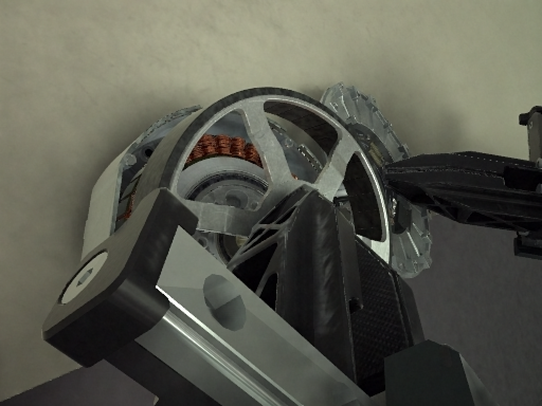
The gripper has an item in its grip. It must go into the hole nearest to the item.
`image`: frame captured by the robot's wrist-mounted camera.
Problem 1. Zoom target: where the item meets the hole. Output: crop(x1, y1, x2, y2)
crop(160, 180, 270, 290)
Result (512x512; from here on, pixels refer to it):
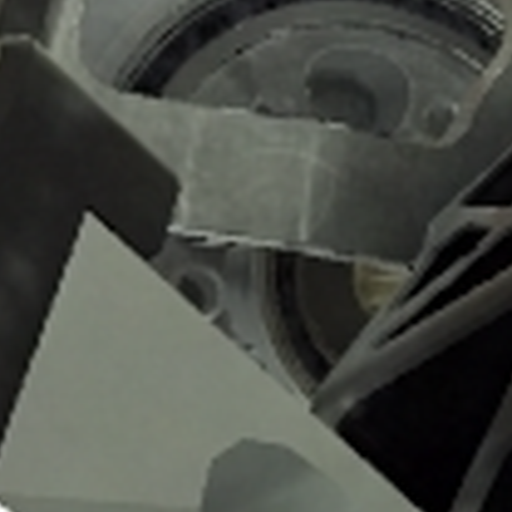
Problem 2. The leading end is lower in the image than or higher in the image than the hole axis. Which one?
Higher
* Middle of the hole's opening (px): (396, 286)
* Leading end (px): (388, 277)
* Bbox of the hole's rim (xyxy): [305, 183, 482, 391]
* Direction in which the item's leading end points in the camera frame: [-0.60, 0.11, 0.79]
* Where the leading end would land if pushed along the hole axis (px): (367, 285)
